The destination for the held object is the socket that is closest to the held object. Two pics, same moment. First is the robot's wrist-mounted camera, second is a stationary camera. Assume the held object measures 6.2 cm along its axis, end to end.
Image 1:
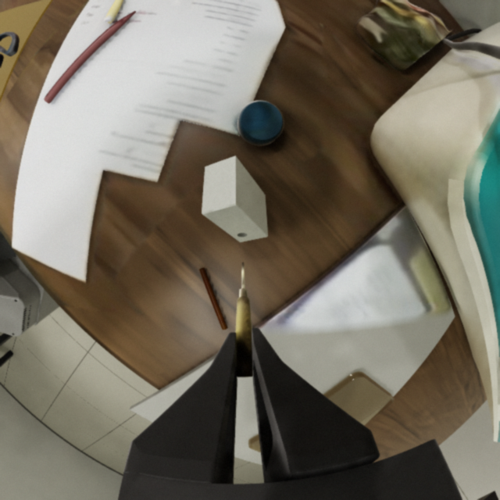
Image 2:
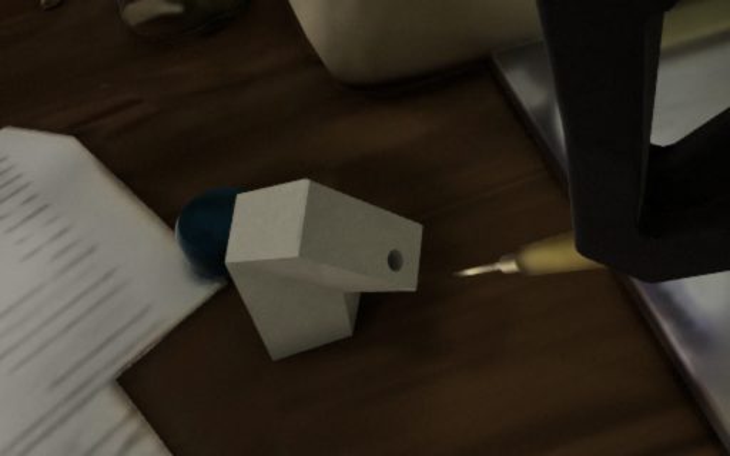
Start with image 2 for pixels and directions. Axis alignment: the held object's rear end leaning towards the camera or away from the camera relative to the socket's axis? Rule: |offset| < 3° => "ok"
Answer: towards
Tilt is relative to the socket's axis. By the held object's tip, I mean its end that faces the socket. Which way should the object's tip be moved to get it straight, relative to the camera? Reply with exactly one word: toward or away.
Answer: toward
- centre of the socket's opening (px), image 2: (395, 260)
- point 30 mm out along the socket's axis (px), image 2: (499, 253)
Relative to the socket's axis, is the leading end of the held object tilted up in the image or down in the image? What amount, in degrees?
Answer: down, 7°
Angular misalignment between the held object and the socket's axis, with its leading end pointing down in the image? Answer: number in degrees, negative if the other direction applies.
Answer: 7
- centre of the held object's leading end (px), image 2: (452, 275)
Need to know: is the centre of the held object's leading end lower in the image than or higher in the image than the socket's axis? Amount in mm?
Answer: lower, 4.3 mm
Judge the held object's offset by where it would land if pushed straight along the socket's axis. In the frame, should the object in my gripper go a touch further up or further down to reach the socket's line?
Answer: up
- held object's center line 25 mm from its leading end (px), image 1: (243, 304)
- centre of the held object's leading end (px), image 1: (242, 261)
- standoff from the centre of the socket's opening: 13.2 mm
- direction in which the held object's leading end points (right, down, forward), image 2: [-0.57, 0.20, 0.79]
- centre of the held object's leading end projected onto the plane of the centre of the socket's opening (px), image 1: (242, 239)
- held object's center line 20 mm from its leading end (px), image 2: (517, 262)
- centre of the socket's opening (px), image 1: (242, 235)
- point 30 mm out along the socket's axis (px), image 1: (243, 289)
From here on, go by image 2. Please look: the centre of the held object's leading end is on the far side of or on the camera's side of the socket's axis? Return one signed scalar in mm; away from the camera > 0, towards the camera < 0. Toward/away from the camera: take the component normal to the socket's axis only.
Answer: 5.3
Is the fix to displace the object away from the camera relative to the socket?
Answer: No
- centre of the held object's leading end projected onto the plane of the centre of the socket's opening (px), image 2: (410, 277)
